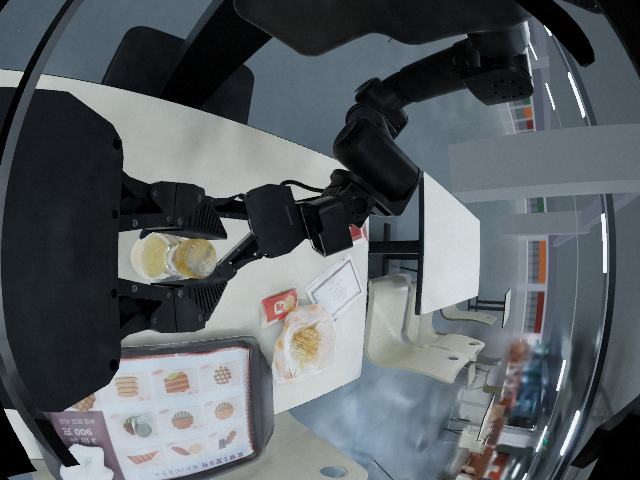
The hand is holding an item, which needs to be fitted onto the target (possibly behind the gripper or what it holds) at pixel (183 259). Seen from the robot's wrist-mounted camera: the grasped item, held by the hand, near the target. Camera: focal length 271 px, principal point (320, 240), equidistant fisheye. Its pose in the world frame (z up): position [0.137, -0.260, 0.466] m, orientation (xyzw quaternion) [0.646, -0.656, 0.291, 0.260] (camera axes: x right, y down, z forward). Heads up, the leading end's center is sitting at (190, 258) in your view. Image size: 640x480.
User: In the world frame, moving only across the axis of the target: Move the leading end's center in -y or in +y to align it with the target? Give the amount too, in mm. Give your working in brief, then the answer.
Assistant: Move down in the image ≈ 1.0 mm, along [-1.00, 0.07, 0.00]
Move away from the camera ≈ 0.2 mm, along [-0.07, -1.00, 0.00]
y: 1.0 × 0.07 + 0.2 × -1.0 = -0.1 mm
So: -y, 0.1 mm

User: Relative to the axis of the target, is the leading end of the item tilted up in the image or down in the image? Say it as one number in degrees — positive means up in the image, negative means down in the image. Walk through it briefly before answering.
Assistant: Leading end at (190, 258)
10 mm back along its center line: (197, 258)
If it were straight, that would be at (194, 258)
The difference has a component of 0.2 px up in the image
At about 1.32 px/mm, that's 0.2 / 1.32 = 0.2 mm
Its tail end leans asin(0.2 / 10) = 1° that way, so its leading end points down in the image
So: -1

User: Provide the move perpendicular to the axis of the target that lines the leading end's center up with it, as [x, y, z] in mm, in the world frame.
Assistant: [-1.0, -0.1, 0.0]

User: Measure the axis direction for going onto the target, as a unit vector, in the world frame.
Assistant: [0.00, 0.00, -1.00]

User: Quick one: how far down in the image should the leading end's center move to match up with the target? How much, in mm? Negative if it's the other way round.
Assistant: +1.0

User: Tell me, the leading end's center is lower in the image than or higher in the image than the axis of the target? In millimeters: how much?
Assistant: Higher, 1.0 mm

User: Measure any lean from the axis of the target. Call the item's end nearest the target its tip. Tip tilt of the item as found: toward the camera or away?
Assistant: As found, the tip is tilted 15° toward the camera.

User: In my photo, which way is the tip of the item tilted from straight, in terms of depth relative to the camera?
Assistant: Toward the camera
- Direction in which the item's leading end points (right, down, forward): [-0.87, 0.04, 0.49]
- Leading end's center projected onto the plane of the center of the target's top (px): (183, 258)
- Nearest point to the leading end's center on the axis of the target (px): (190, 259)
